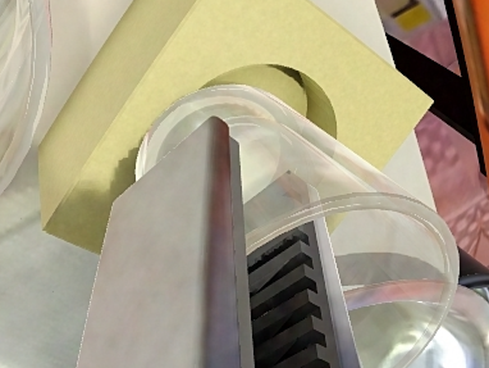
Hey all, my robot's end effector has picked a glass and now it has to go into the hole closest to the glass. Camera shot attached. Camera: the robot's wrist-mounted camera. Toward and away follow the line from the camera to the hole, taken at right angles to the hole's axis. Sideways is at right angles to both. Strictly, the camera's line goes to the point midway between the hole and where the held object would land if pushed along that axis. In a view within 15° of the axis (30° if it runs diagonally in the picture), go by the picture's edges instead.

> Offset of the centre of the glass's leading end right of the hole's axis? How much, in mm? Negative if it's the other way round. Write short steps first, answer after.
Leading end at [219, 161], hole at [253, 151]
Gap along the axis ≈ 3.5 mm
Pushed straight in, it lands at [215, 154]
Its miss has a component of 33.5 px left
Scale that way ≈ 4.41 px/mm
Offset = 33.5 / 4.41 = 7.6 mm
Answer: -7.6

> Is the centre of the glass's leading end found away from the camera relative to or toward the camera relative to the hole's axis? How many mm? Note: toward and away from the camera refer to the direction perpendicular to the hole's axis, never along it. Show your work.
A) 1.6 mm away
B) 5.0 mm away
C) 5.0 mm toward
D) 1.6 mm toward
Leading end at [219, 161], hole at [253, 151]
Gap along the axis ≈ 3.5 mm
Pushed straight in, it lands at [215, 154]
Its miss has a component of 18.5 px toward the camera
Scale that way ≈ 3.68 px/mm
Offset = 18.5 / 3.68 = 5.0 mm
Answer: C
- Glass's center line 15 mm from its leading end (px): [241, 198]
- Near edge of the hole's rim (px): [209, 80]
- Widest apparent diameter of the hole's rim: 184 px
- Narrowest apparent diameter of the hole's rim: 152 px
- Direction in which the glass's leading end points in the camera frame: [-0.35, -0.39, 0.85]
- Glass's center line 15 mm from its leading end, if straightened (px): [241, 197]
